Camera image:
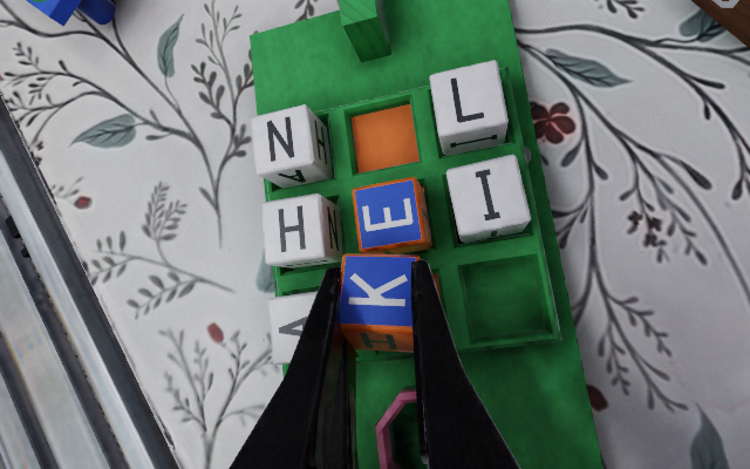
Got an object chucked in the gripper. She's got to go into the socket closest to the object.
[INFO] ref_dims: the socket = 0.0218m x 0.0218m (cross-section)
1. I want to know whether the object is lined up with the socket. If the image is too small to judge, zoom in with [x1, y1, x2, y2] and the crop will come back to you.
[300, 240, 480, 420]
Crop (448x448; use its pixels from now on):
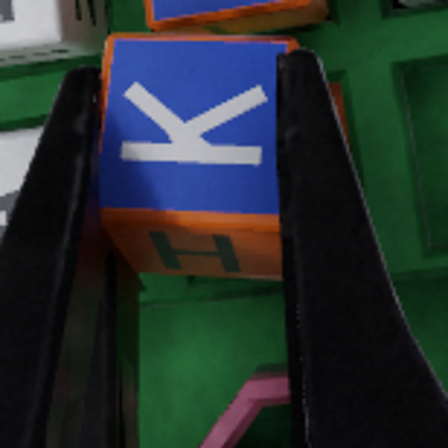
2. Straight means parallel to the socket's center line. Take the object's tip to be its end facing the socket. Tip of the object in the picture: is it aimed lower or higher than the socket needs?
lower
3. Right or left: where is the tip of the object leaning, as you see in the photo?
left
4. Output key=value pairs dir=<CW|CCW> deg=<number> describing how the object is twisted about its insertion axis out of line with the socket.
dir=CW deg=9
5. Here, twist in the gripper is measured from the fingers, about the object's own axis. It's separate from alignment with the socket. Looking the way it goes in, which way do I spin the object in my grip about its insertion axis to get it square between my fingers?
Counterclockwise
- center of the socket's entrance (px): (267, 178)
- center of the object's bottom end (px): (213, 189)
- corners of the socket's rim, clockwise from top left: (166, 99), (344, 72), (374, 261), (190, 283)
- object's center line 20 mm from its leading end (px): (192, 122)
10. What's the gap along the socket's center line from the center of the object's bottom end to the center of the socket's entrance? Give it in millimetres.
Unclear when looking along the axis: probably 14 to 29 mm. A look from the side would settle it.
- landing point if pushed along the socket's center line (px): (239, 182)
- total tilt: 22 degrees
